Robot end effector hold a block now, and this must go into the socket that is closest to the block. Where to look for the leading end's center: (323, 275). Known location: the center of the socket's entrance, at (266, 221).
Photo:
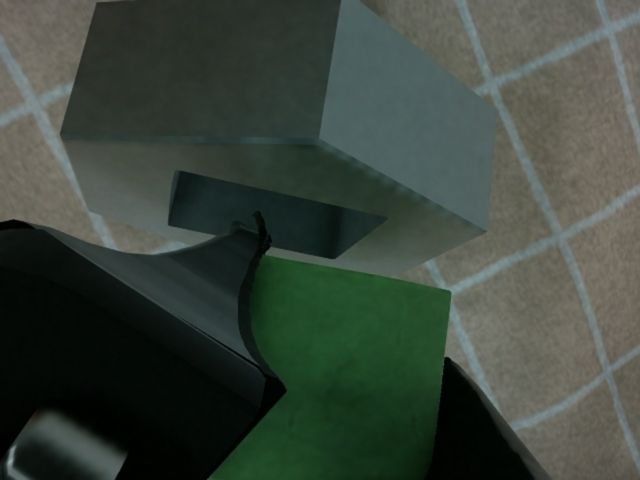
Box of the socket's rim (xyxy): [167, 168, 390, 259]
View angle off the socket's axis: 73.7 degrees
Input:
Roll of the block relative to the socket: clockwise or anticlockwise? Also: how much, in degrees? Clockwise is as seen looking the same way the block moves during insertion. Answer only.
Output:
Clockwise, 3.4 degrees
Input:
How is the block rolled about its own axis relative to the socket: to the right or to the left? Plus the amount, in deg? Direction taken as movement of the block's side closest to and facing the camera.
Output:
Right, 3.4 degrees
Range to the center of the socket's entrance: 12.1 cm
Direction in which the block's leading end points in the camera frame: [0.15, -0.97, 0.19]
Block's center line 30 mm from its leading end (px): (297, 446)
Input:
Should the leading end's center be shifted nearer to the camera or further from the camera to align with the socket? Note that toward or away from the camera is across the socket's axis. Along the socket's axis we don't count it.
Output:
Further
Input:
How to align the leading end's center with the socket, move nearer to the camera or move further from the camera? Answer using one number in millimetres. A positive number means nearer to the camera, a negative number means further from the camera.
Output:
-3.1
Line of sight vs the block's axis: 82.3 degrees
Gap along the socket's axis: 9.2 mm
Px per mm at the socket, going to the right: 5.3
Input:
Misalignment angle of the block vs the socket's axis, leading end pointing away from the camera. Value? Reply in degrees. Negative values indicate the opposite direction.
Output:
-4.6
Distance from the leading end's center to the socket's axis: 12.3 mm
